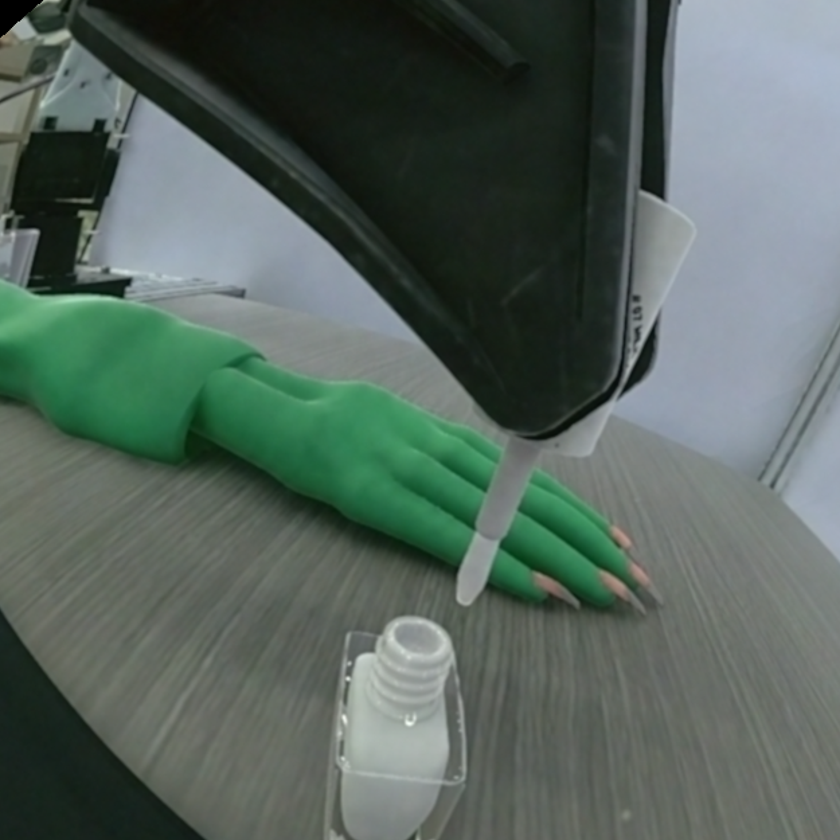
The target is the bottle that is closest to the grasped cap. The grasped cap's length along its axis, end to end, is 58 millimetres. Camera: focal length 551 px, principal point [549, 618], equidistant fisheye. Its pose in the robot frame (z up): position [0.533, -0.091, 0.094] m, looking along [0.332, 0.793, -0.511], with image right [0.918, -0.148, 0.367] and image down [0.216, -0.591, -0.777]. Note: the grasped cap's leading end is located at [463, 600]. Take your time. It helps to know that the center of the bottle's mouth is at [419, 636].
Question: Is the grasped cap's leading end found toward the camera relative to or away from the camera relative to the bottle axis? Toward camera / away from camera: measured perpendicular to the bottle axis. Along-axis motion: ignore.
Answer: Away
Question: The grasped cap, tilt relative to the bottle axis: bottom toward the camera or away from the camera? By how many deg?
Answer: Away, 1°
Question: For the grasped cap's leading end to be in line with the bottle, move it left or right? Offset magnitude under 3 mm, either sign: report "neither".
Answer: Left
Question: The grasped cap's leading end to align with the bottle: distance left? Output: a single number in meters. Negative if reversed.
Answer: 0.0045
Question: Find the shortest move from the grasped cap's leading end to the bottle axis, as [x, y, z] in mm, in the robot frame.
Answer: [-4.8, -1.6, 0.0]
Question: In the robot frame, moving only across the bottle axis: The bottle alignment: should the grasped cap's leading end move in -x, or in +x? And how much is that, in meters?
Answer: -x, 0.0048 m
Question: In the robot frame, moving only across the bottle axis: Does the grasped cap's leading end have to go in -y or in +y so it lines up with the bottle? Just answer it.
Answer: -y
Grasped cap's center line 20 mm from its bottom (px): [511, 477]
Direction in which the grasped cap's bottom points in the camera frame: [-0.38, 0.76, 0.52]
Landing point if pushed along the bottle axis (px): [450, 636]
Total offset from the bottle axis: 0.0051 m
